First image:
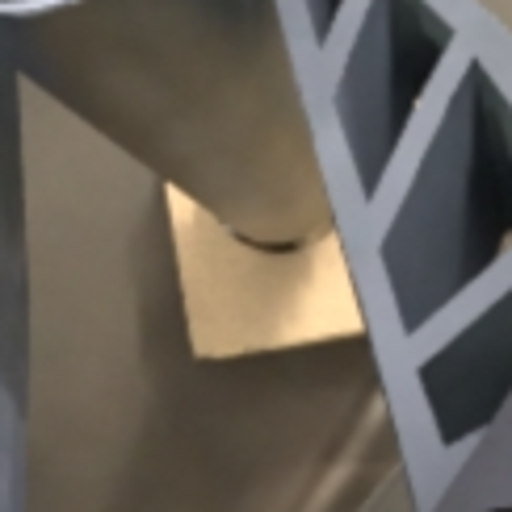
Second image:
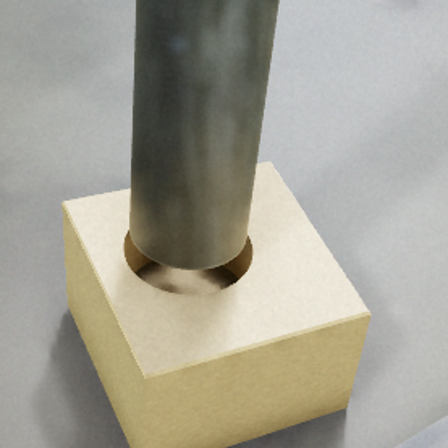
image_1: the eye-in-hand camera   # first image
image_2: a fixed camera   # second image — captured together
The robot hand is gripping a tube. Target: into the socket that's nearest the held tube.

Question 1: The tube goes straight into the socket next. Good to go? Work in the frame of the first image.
Yes. It's lined up and straight, so guide it straight in.
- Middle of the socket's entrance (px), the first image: (279, 178)
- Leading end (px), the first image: (274, 174)
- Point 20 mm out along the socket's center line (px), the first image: (263, 164)
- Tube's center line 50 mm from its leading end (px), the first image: (233, 124)
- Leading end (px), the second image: (188, 230)
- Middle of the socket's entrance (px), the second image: (189, 248)
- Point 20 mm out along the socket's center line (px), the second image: (194, 169)
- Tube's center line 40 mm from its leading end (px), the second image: (204, 50)
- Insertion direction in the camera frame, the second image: [-0.20, 0.68, 0.71]
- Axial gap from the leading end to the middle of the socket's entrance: 4.6 mm
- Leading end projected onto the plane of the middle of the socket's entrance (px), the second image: (187, 248)
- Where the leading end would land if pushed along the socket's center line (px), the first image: (278, 177)
